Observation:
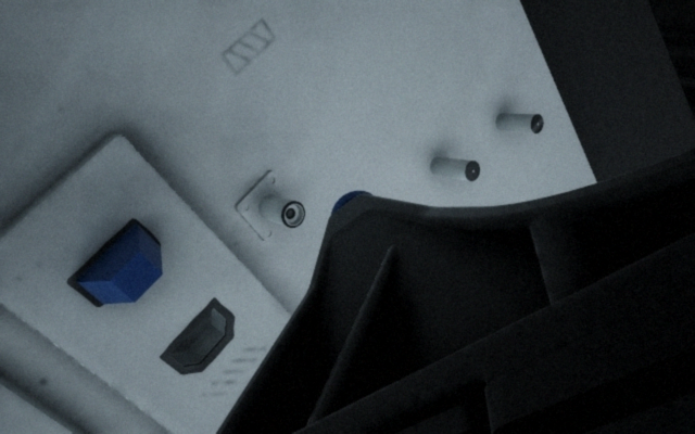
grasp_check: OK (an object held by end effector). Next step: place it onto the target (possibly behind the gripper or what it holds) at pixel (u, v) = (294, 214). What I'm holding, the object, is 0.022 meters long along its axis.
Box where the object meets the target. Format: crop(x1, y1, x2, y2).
crop(240, 140, 400, 300)
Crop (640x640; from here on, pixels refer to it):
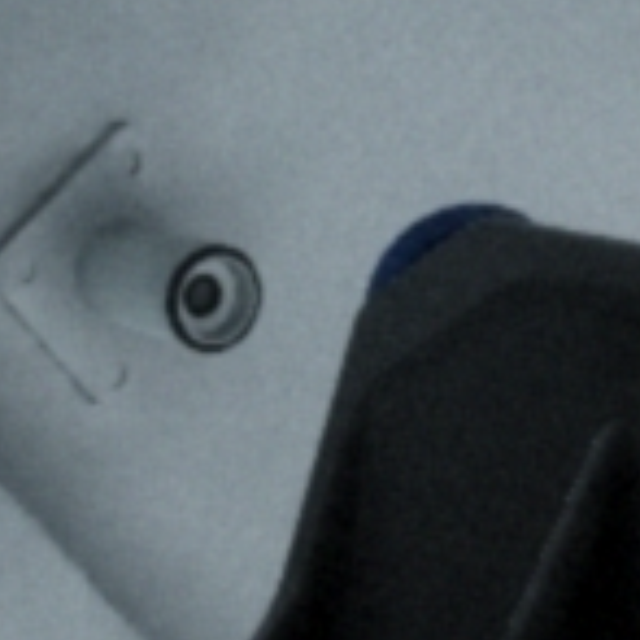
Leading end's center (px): (463, 299)
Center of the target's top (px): (217, 300)
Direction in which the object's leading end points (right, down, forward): [-0.30, -0.38, 0.87]
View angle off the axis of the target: 32 degrees
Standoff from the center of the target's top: 2.85 cm
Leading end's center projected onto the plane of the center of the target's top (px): (242, 238)
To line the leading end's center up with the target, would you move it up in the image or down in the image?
Down
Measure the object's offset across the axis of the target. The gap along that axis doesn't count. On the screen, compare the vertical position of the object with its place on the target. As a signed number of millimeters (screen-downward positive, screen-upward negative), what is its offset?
-5.0 mm
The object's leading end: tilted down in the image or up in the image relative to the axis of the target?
Up
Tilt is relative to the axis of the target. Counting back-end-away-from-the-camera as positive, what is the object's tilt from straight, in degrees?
-12 degrees
